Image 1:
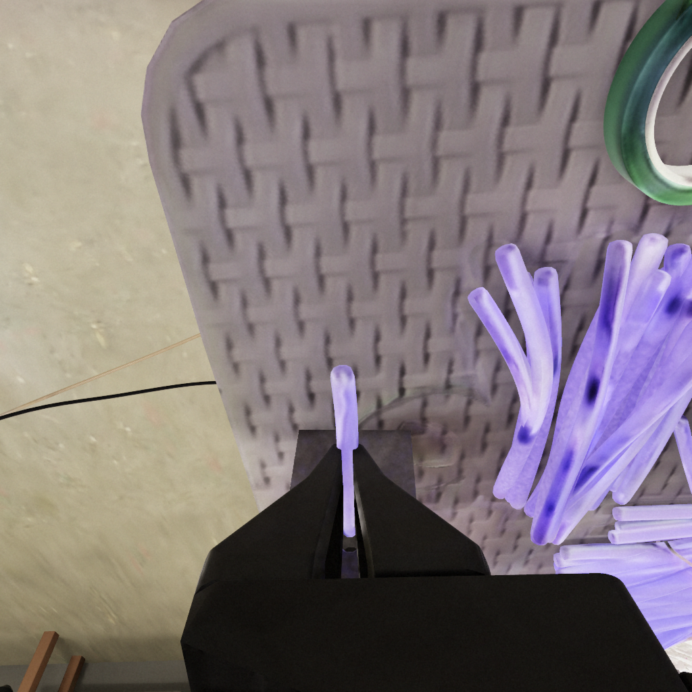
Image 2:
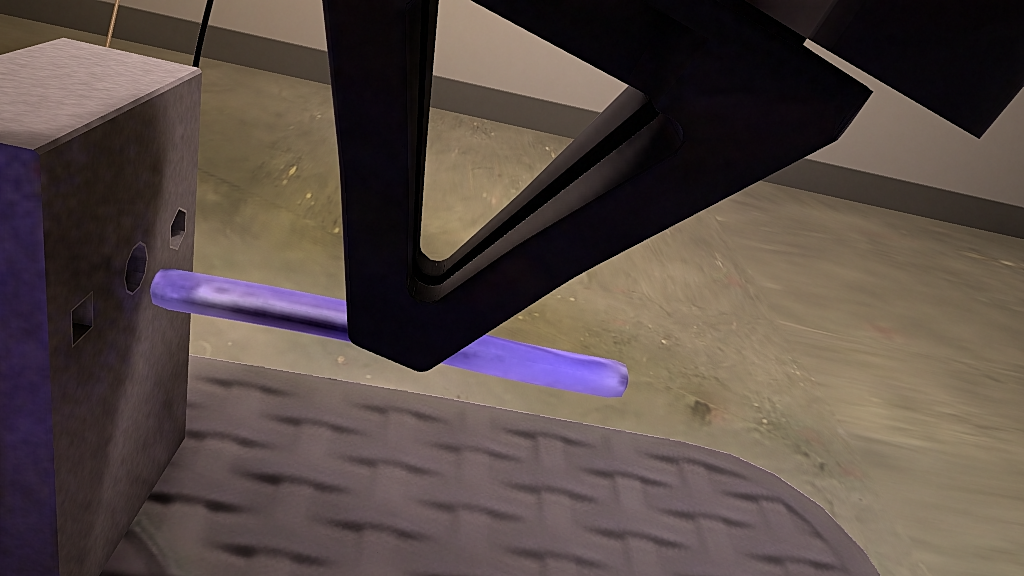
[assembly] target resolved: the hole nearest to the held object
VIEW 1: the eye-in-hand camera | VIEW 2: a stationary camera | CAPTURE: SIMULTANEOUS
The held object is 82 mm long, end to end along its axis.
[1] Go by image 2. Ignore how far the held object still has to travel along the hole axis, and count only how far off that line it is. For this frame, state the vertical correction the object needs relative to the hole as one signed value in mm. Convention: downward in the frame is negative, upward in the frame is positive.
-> +2.3 mm
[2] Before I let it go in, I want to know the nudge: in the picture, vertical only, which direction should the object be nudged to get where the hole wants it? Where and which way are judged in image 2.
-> Up
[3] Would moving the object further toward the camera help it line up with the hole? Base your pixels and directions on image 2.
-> Yes
